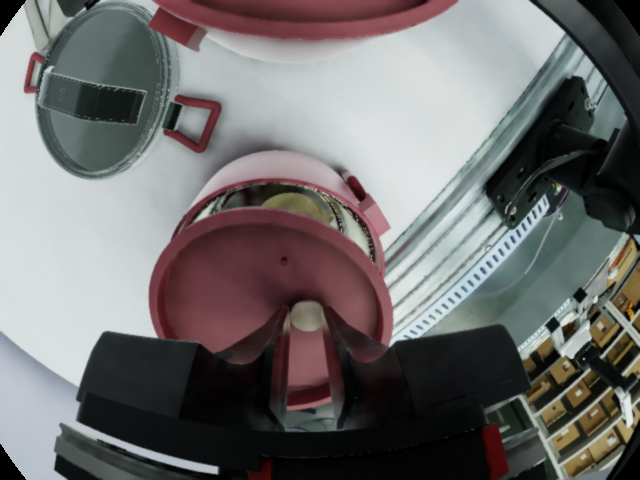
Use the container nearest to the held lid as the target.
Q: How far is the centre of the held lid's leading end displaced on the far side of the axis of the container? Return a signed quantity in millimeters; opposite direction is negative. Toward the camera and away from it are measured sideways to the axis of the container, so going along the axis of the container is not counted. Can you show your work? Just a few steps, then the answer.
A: Leading end at [267, 322], container at [275, 288]
Gap along the axis ≈ 18.8 mm
Pushed straight in, it lands at [268, 301]
Its miss has a component of 12.9 px further from the camera
Scale that way ≈ 1.12 px/mm
Offset = 12.9 / 1.12 = 11.5 mm
Answer: 11.5
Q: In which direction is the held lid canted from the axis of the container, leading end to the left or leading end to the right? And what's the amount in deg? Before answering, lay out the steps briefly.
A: Leading end at [267, 322]
10 mm back along its center line: [265, 332]
If it were straight, that would be at [267, 335]
The difference has a component of 1.9 px to the left
At about 1.71 px/mm, that's 1.9 / 1.71 = 1.1 mm
Its back end leans asin(1.1 / 10) = 6° that way, so its leading end points to the right
Answer: right, 6 degrees
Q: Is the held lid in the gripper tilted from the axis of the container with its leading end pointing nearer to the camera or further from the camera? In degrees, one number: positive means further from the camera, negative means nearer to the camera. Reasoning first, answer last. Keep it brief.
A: Leading end at [267, 322]
10 mm back along its center line: [265, 332]
If it were straight, that would be at [267, 335]
The difference has a component of 2.1 px nearer to the camera
At about 1.05 px/mm, that's 2.1 / 1.05 = 2.0 mm
Its back end leans asin(2.0 / 10) = 12° that way, so its leading end points further from the camera
Answer: 12
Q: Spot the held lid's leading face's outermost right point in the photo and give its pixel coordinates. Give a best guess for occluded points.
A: [373, 328]
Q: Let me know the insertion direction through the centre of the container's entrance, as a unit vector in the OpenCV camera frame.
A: [-0.13, -0.51, 0.85]
